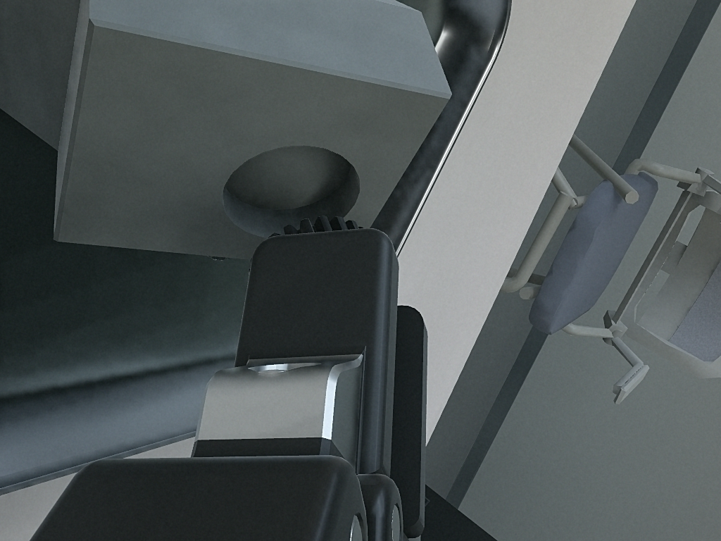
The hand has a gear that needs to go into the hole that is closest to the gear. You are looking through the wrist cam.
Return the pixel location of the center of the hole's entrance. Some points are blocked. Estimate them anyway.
(292, 195)
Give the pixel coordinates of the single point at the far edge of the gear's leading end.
(316, 294)
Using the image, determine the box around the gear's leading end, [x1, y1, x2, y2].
[247, 213, 369, 298]
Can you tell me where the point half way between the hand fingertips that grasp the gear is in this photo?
(345, 283)
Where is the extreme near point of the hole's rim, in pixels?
(282, 146)
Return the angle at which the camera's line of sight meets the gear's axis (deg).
52
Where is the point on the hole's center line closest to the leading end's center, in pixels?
(299, 234)
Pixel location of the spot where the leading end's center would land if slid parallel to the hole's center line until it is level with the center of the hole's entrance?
(302, 219)
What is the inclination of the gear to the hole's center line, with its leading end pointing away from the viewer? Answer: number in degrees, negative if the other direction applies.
2
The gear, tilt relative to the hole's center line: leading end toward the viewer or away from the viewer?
Away
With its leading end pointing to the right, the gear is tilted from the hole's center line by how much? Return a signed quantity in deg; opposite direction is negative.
-7
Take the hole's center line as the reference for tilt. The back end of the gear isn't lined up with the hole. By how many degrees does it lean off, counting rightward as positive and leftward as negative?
+7°
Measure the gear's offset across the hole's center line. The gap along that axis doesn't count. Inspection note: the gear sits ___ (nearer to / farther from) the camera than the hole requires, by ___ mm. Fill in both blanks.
Farther from, 7.0 mm
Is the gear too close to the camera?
No.
